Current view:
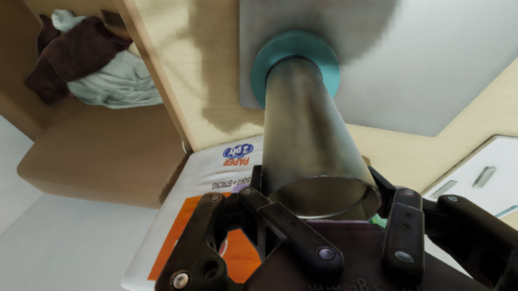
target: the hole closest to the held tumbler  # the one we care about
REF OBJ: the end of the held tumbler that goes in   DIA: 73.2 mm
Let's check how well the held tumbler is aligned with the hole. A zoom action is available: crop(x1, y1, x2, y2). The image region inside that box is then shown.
crop(150, 10, 410, 270)
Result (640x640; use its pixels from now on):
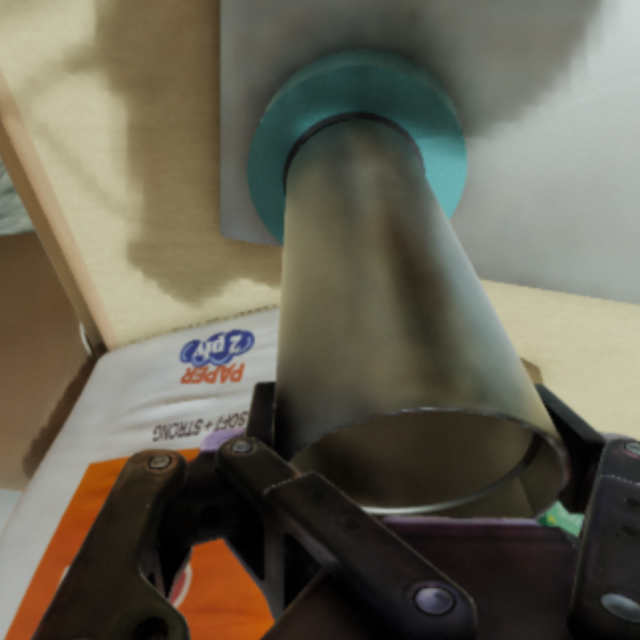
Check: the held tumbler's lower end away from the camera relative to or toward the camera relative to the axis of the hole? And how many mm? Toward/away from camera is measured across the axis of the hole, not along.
toward, 4.3 mm
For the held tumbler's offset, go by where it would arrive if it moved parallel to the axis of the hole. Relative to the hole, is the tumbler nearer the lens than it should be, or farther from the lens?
Nearer
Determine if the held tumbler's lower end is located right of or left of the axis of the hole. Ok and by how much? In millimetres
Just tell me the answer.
left, 0.6 mm
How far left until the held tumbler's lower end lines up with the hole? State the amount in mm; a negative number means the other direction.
-0.6
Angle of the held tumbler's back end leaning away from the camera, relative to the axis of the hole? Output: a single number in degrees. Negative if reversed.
-3
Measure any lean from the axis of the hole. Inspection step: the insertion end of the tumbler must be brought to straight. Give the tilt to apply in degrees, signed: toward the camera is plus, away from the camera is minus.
3°
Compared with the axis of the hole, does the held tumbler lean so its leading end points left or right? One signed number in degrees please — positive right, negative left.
-8
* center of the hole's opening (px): [352, 183]
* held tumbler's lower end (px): [350, 184]
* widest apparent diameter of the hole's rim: 131 px
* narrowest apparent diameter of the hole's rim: 118 px
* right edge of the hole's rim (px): [417, 186]
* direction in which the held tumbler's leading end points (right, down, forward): [0.03, -0.68, 0.73]
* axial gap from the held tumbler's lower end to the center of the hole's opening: 9.1 mm
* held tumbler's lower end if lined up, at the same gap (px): [351, 191]
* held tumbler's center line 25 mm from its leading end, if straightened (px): [348, 207]
